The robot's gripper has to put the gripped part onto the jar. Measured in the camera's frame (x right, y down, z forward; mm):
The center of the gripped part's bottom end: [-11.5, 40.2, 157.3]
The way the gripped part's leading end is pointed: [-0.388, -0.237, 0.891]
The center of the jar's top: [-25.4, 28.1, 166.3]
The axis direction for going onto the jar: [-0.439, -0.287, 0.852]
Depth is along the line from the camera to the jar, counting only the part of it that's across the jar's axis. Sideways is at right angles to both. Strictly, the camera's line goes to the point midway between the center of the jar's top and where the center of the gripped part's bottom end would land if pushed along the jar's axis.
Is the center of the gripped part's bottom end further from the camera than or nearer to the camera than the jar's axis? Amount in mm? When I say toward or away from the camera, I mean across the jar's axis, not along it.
further, 10.9 mm

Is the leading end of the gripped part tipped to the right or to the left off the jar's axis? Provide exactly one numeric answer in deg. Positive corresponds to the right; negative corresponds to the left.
1.1

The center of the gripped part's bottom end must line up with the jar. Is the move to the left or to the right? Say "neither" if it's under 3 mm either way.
neither

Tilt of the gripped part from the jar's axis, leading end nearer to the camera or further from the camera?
further
